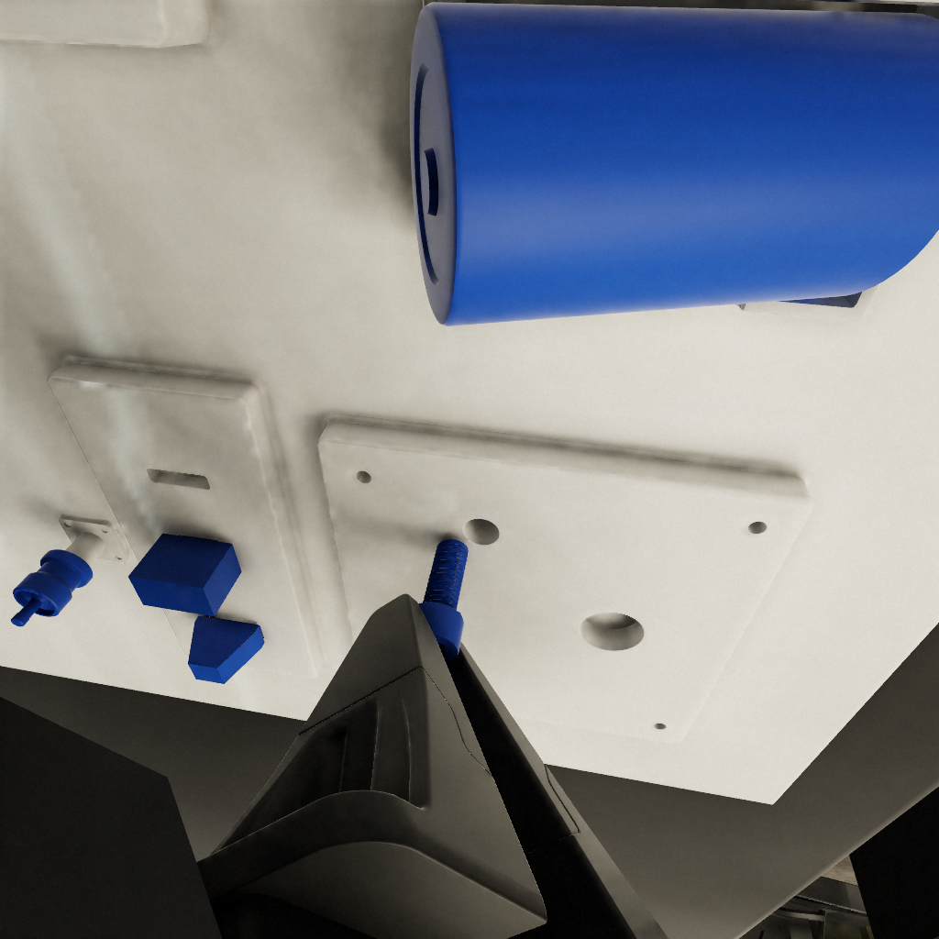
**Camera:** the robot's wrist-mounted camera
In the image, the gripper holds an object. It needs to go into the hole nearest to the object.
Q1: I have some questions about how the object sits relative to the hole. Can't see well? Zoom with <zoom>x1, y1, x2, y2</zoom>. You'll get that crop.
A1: <zoom>350, 480, 550, 680</zoom>
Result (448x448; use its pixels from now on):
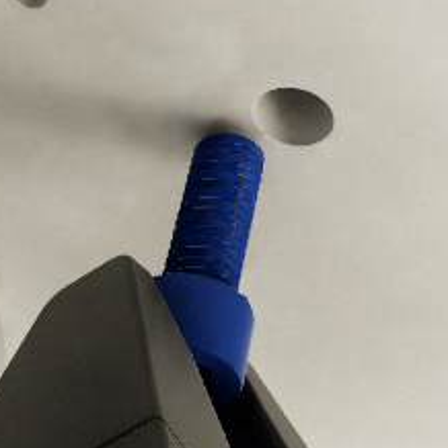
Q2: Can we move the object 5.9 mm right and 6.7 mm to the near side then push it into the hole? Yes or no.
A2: No. Tilt the object's back end 3 deg to the near side, pivoting on its leading end. Then make that move, and guide it straight in.
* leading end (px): (229, 155)
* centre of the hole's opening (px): (292, 117)
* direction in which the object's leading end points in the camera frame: [0.16, -0.67, 0.73]
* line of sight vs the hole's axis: 46 deg
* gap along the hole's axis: 1.6 mm
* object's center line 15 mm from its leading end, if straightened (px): (203, 260)
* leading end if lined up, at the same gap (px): (290, 128)
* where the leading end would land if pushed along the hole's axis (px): (232, 145)
